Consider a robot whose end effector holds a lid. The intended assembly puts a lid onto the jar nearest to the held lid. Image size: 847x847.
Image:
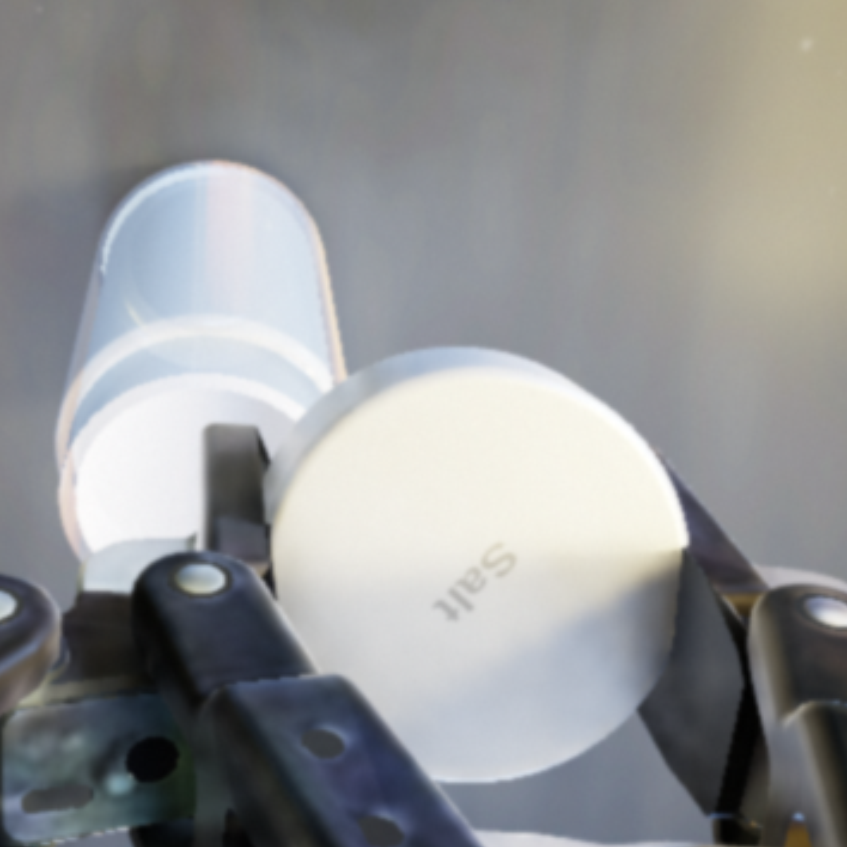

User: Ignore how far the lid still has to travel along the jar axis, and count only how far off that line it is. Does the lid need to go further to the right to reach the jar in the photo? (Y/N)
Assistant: N

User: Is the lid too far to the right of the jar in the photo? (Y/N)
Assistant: Y

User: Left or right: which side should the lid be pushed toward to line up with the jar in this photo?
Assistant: left

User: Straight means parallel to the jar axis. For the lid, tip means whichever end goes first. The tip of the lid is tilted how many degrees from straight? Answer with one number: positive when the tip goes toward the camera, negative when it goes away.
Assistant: -16°

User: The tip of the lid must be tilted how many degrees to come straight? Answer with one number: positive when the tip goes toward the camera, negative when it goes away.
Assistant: +16°

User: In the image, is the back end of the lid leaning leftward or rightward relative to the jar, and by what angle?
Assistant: Rightward, 4°

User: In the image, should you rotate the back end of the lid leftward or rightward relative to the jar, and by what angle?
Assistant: Leftward, 4°

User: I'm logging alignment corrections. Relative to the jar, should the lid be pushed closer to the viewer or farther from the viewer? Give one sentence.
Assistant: It should be pushed farther from the viewer.
